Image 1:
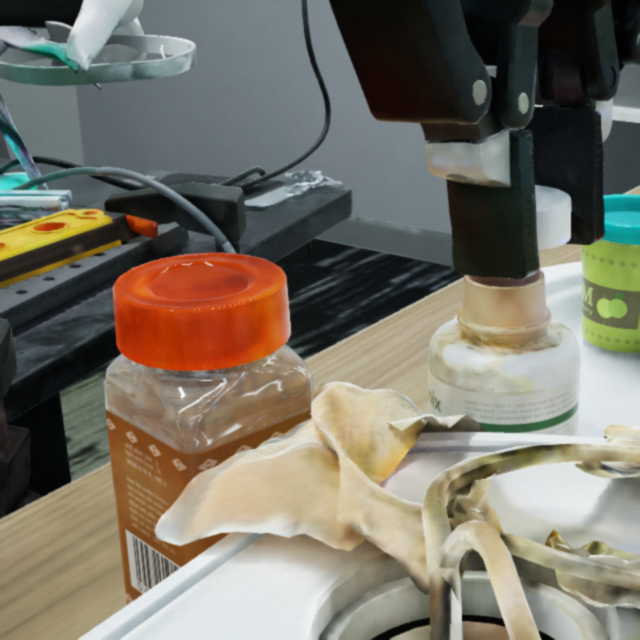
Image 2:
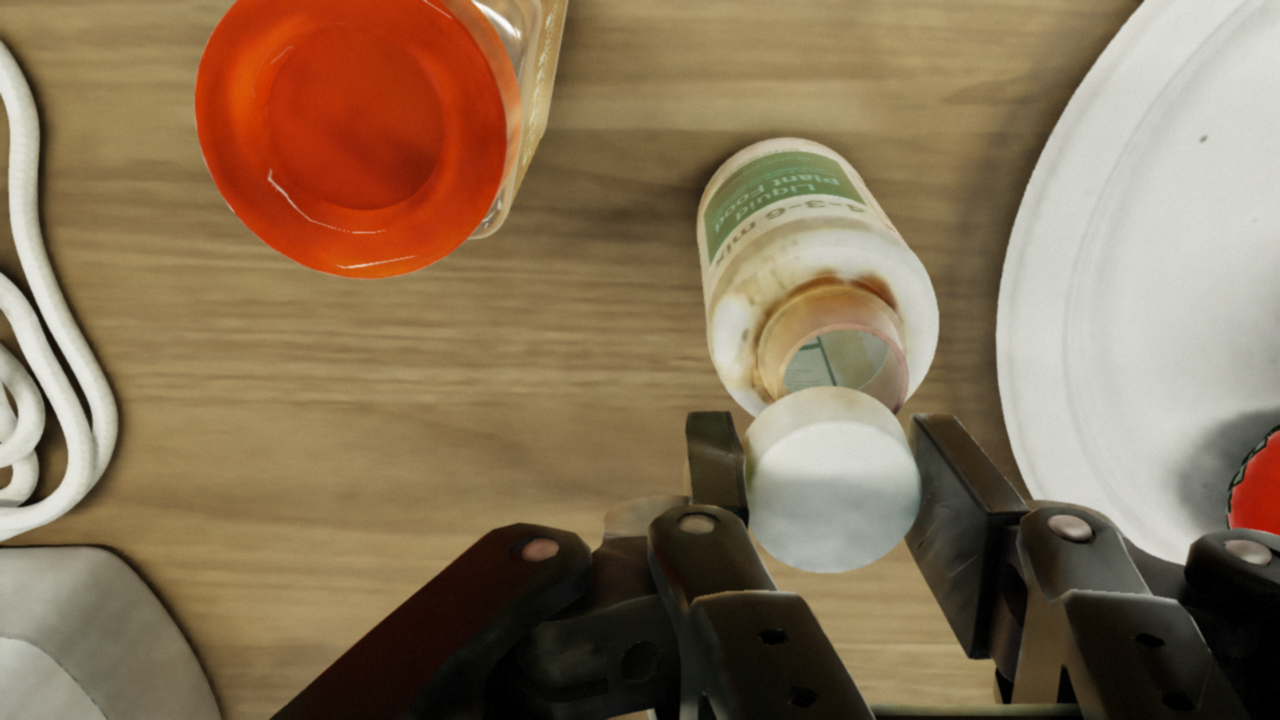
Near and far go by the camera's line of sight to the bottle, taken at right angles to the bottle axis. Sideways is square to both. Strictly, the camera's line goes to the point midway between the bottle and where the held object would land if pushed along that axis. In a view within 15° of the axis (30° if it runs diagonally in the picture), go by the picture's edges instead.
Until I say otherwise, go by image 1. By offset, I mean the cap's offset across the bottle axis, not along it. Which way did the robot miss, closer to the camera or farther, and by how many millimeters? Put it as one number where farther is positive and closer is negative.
-8 mm
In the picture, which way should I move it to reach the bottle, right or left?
left
